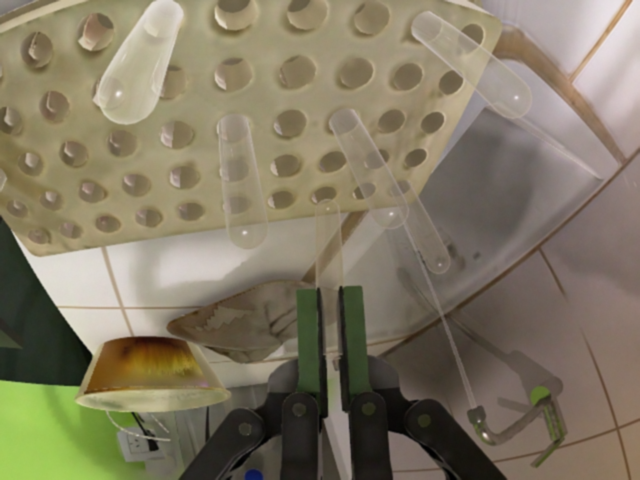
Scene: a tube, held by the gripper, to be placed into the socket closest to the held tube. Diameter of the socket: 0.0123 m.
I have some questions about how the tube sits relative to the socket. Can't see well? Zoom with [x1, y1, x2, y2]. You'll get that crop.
[290, 160, 400, 270]
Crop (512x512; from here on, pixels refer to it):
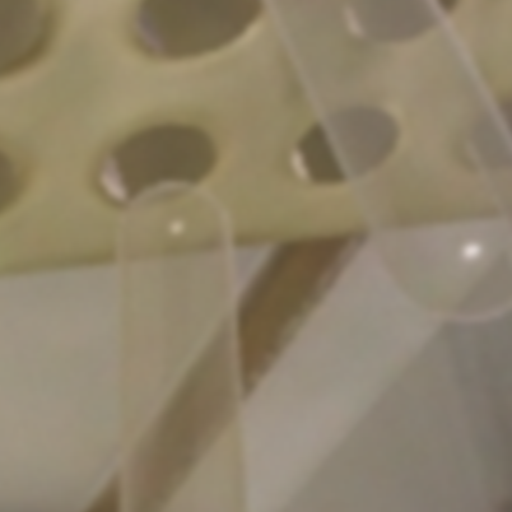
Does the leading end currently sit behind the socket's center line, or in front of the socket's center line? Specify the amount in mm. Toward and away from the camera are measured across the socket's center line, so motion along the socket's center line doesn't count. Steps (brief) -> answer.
Leading end at x=173, y=194, socket at x=159, y=164
Gap along the axis ≈ 4.0 mm
Pushed straight in, it lands at x=163, y=165
Its miss has a component of 2.0 px away from the viewer
Scale that way ≈ 6.08 px/mm
Offset = 2.0 / 6.08 = 0.3 mm
Answer: 0.3 mm behind
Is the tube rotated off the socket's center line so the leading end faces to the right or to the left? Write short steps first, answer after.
Leading end at x=173, y=194
30 mm back along its center line: x=182, y=454
If it were straight, that would be at x=261, y=441
The difference has a component of 79.2 px to the left
At about 11.03 px/mm, that's 79.2 / 11.03 = 7.2 mm
Its tail end leans asin(7.2 / 30) = 14° that way, so its leading end points to the right
Answer: right
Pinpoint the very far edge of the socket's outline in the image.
x=172, y=198
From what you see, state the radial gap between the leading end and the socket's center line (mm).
0.4
